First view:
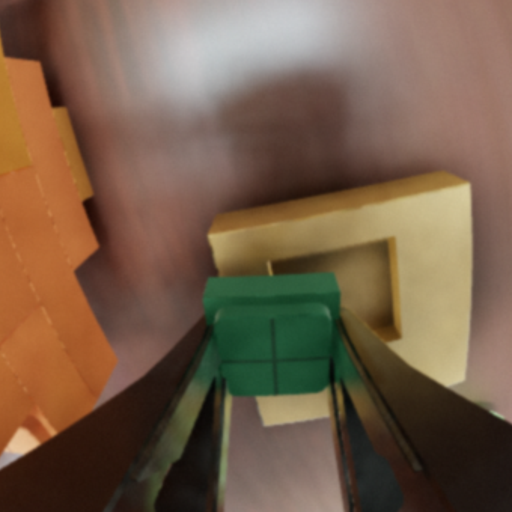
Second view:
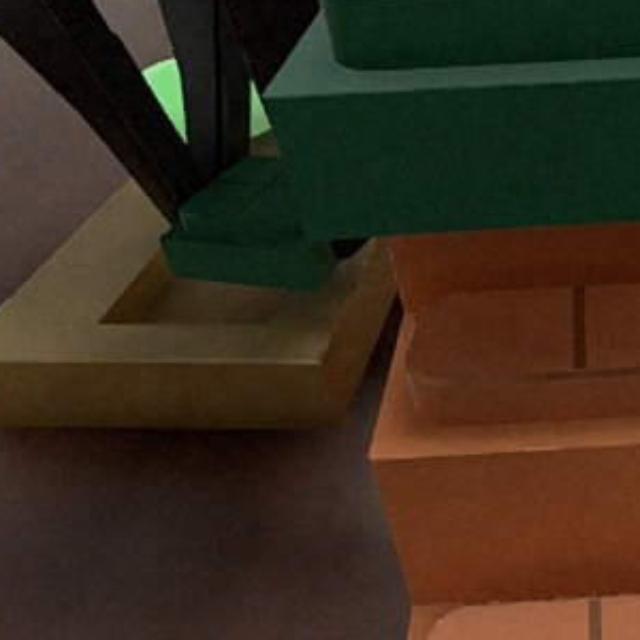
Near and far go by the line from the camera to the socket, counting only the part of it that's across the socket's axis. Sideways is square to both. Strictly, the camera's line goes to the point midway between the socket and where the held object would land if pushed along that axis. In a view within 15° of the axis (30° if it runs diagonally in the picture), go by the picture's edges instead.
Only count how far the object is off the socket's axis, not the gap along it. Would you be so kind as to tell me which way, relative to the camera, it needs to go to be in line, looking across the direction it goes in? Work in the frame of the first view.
Away from the camera
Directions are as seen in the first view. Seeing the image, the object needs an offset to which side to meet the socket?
The right
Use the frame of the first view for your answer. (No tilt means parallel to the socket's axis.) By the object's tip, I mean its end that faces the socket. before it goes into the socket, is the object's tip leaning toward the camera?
yes
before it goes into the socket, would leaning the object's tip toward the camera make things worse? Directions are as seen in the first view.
yes
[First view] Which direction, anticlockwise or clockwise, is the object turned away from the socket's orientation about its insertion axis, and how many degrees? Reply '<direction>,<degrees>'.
clockwise,8
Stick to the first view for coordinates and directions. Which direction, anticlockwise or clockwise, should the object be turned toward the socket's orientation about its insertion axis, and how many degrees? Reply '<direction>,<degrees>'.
anticlockwise,8
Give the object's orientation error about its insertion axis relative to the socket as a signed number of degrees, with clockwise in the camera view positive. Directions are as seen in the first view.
8°
